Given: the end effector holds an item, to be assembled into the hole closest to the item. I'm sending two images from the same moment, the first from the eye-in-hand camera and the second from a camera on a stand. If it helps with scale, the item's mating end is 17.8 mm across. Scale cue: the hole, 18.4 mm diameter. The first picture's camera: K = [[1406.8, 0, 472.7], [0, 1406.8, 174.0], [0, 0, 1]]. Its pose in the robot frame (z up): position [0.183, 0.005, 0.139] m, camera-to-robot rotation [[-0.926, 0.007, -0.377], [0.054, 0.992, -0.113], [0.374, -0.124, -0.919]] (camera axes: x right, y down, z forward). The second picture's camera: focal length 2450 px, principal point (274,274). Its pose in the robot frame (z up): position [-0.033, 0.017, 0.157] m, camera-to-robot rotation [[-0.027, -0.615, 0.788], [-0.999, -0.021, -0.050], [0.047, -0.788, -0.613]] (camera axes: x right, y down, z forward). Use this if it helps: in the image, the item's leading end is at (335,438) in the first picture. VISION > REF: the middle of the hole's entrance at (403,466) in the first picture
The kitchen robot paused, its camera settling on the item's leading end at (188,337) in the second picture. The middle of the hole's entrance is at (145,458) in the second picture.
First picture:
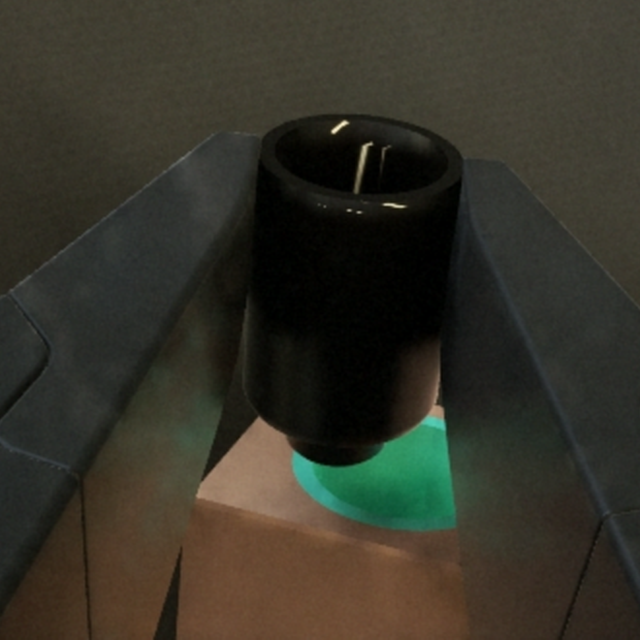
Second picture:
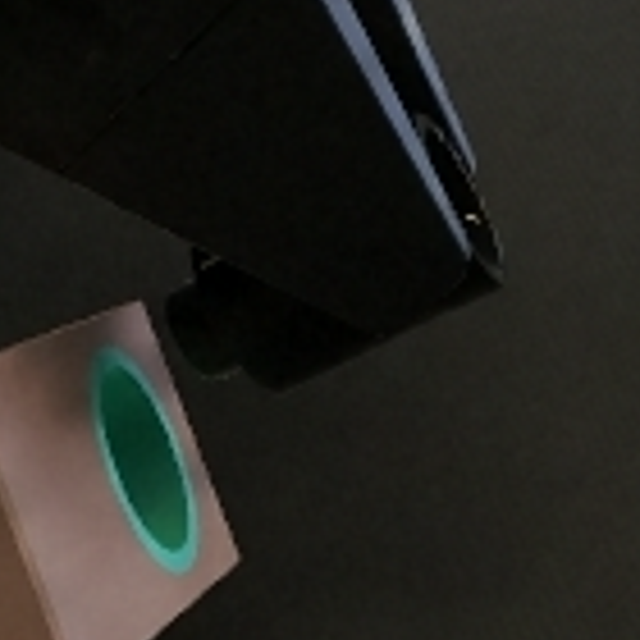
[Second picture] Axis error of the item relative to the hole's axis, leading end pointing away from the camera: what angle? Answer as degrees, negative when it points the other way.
1
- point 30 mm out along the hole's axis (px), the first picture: (438,187)
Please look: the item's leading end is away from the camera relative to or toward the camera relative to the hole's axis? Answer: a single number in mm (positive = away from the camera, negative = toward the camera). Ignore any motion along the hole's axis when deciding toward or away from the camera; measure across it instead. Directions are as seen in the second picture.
4.3
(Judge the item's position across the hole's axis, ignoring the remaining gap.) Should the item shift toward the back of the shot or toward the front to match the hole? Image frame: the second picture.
Toward the front
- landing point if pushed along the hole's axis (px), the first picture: (329,500)
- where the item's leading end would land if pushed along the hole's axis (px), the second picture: (125,361)
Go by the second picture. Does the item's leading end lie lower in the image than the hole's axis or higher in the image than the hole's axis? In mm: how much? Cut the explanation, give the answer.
higher, 9.2 mm
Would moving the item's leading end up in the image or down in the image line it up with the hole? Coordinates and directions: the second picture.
down
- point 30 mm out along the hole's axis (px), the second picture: (442,349)
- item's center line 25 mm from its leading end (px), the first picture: (357,201)
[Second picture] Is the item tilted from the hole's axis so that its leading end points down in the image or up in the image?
down
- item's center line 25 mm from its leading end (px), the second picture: (420,219)
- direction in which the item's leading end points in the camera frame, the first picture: [-0.12, 0.90, 0.42]
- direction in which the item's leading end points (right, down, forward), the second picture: [-0.86, 0.44, 0.26]
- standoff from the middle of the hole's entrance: 6.7 mm
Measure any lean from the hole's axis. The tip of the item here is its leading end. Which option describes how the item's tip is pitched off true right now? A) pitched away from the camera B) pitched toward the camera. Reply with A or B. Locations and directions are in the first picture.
A
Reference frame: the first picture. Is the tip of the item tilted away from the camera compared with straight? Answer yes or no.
yes
